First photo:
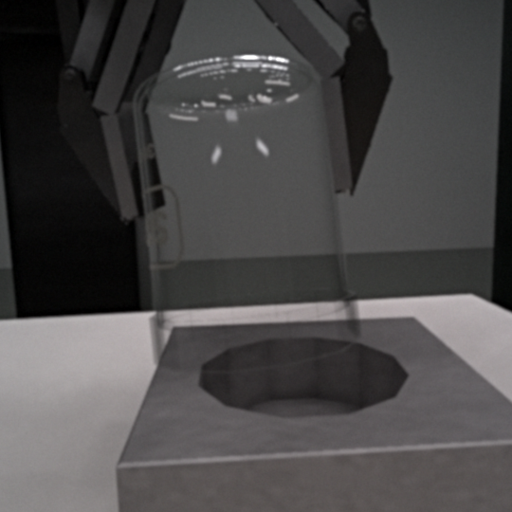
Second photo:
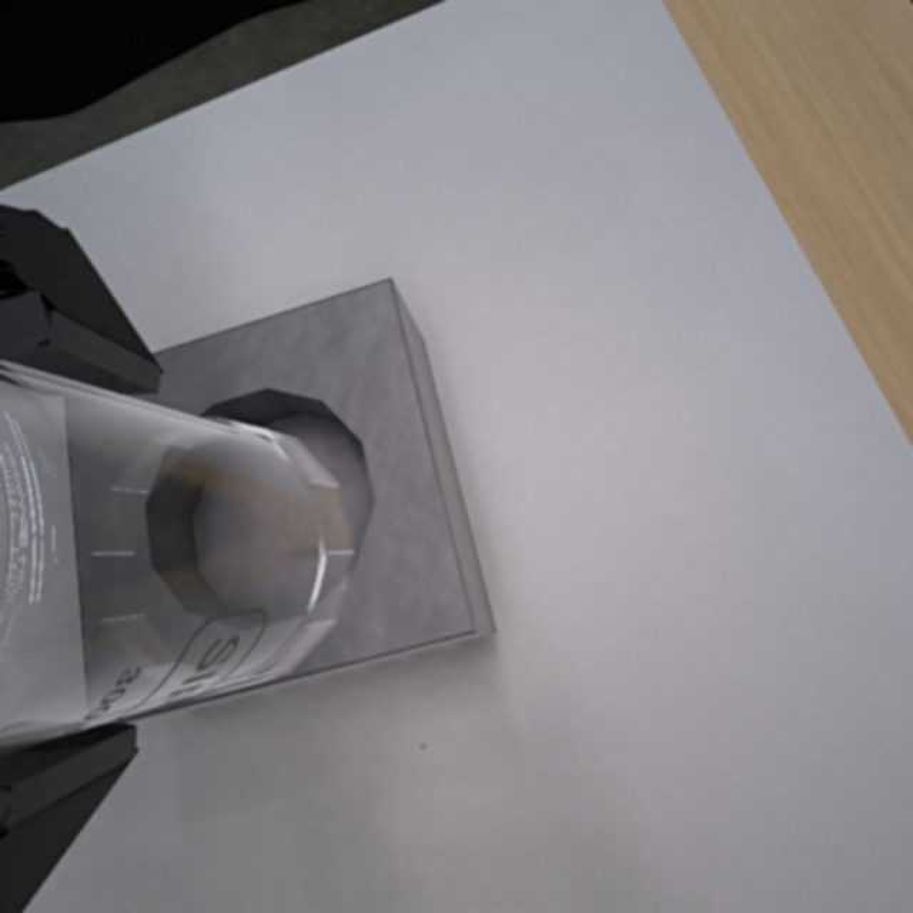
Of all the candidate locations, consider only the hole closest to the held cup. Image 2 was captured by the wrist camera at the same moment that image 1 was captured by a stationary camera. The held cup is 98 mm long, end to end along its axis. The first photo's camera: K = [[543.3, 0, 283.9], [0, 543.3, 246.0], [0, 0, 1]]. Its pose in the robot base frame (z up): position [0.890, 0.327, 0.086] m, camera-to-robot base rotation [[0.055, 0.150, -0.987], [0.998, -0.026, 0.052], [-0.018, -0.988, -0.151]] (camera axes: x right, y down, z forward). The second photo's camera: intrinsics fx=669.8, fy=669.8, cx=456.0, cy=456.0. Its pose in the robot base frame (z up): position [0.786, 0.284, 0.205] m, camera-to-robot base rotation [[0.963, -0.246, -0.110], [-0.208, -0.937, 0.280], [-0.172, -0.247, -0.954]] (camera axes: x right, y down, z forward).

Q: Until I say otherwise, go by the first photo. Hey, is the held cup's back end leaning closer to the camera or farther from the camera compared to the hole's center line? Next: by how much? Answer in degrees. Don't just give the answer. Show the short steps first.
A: If it were straight, the held cup would be seen about 71° from end-on
It's seen about 79° from end-on
Its back end leans 79 - 71 = 8° farther from the camera, so its leading end points closer to the camera
Answer: Farther, 8 degrees
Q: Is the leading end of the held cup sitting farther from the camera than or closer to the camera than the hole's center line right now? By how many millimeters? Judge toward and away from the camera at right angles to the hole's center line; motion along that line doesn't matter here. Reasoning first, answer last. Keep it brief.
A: The first photo: leading end at (258, 346), hole at (302, 369)
The second photo: leading end at (237, 552), hole at (256, 503)
Let g be the gap along the axis, d the offset away from the first photo's camera, and s the offset to the right in the first photo
s ≈ -16.0 mm
In the first photo it looks 8.7 mm out along the axis: 0.93 g + 0.37 d + 0.02 s = 8.7
In the second photo it looks -0.9 mm out along the axis: 0.48 g + 0.75 d + 0.46 s = -0.9
Solving: g = 8.4 mm, d = 3.2 mm
Answer: Farther, 3.2 mm
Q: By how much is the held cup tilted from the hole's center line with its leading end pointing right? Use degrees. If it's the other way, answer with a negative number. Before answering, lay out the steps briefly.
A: Leading end at (258, 346)
50 mm back along its center line: (244, 213)
If it were straight, that would be at (255, 213)
The difference has a component of 11.9 px left
At about 2.73 px/mm, that's 11.9 / 2.73 = 4.4 mm
Its back end leans asin(4.4 / 50) = 5° that way, so its leading end points right
Answer: +5
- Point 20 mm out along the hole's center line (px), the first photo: (301, 317)
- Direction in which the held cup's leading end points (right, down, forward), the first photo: [0.11, 0.99, 0.01]
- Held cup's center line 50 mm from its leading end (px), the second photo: (106, 553)
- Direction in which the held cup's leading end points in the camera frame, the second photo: [0.29, 0.13, 0.95]
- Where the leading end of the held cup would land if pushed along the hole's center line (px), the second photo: (250, 555)
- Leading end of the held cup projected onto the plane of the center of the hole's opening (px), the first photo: (259, 367)
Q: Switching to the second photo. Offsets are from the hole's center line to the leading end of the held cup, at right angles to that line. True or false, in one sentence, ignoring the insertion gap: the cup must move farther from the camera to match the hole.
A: True, it must move farther from the camera.
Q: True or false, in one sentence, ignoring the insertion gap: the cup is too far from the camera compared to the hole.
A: False, it is not too far from the camera.
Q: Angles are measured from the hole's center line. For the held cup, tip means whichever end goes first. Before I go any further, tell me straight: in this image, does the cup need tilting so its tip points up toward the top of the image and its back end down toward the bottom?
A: No
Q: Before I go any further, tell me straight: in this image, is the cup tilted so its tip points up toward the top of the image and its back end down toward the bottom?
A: Yes
